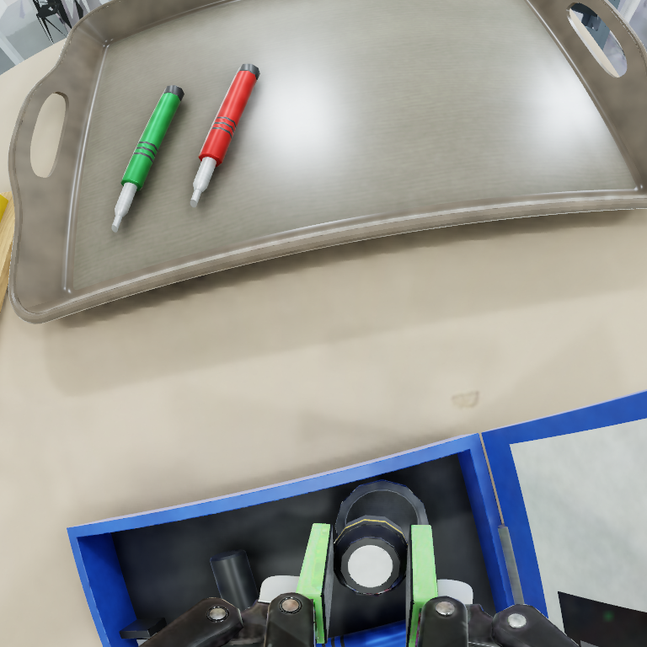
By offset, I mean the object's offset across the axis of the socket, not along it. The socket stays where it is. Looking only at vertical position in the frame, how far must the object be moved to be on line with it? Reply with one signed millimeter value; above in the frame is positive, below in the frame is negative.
+7.1 mm
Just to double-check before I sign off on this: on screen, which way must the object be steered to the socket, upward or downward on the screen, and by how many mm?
Upward, 7.1 mm
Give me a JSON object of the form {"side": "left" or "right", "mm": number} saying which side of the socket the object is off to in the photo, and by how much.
{"side": "left", "mm": 4.2}
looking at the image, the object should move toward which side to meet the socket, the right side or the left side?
the right side
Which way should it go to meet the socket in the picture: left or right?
Right
